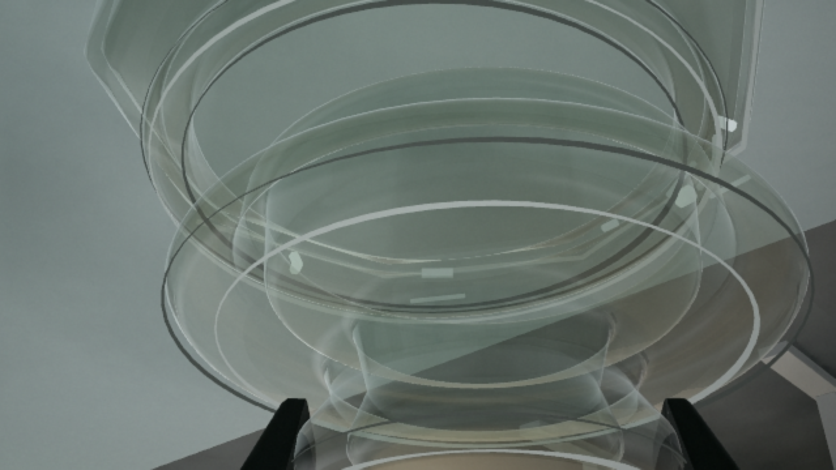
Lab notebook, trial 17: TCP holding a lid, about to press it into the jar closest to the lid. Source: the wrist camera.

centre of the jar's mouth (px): (430,188)
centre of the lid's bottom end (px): (478,221)
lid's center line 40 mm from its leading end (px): (484,454)
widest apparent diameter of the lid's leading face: 470 px
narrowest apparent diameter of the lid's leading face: 264 px
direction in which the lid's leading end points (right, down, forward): [0.01, -0.84, 0.54]
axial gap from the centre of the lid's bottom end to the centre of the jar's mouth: 4.6 mm
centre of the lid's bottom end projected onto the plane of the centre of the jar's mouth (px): (477,199)

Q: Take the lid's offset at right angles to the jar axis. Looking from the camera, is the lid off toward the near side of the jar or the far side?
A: Far side

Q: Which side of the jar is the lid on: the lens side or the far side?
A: the far side

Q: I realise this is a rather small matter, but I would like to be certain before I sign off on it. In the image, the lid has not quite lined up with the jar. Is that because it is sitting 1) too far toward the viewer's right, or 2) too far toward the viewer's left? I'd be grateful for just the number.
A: 1

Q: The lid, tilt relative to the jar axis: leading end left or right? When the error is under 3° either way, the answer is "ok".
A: ok

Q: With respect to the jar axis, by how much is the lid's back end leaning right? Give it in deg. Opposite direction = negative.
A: -1

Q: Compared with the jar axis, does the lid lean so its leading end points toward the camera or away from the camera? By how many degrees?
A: toward, 1°
